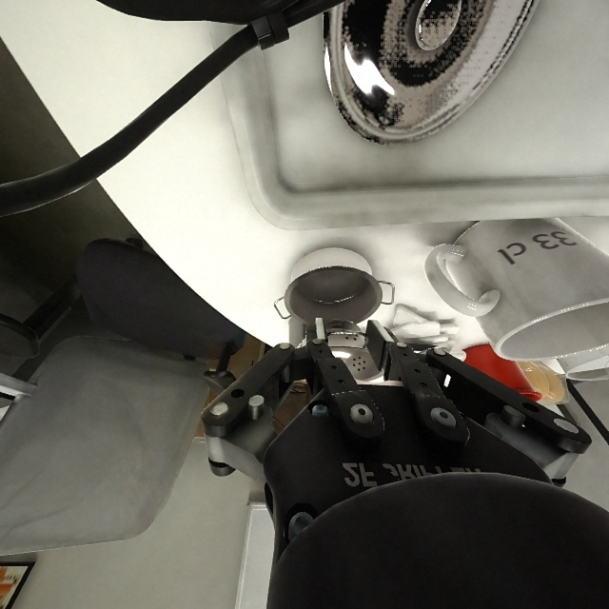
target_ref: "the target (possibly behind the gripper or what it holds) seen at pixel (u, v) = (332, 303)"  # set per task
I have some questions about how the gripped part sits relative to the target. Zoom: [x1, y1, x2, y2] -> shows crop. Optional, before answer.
[260, 210, 430, 380]
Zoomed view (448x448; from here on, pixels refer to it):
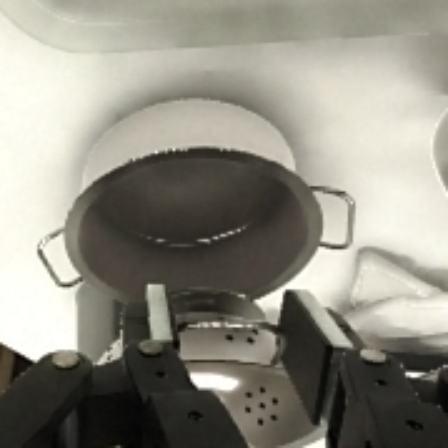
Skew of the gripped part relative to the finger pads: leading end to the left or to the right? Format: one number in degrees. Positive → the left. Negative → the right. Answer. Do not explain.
-0.2
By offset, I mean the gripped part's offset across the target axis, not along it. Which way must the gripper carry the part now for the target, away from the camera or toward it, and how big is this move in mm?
Toward the camera, 28.3 mm.
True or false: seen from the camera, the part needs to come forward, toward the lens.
True
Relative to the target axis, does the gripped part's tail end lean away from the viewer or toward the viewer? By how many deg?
Away, 1.8 degrees
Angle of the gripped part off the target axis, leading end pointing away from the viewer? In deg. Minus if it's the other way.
-1.8
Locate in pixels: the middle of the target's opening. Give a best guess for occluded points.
(190, 245)
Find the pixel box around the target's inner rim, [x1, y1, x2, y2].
[76, 158, 309, 307]
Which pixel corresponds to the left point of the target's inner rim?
(78, 253)
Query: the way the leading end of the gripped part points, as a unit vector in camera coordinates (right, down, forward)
[0.04, -0.80, 0.60]
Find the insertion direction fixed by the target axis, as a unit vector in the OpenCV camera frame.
[0.03, -0.78, 0.63]
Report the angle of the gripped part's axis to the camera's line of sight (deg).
60.9 degrees
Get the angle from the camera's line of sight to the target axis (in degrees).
51.0 degrees
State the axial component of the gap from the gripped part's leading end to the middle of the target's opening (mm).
19.2 mm
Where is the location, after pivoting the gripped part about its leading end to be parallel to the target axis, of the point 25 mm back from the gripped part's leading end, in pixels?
(200, 381)
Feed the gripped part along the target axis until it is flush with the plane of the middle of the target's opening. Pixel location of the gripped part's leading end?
(193, 286)
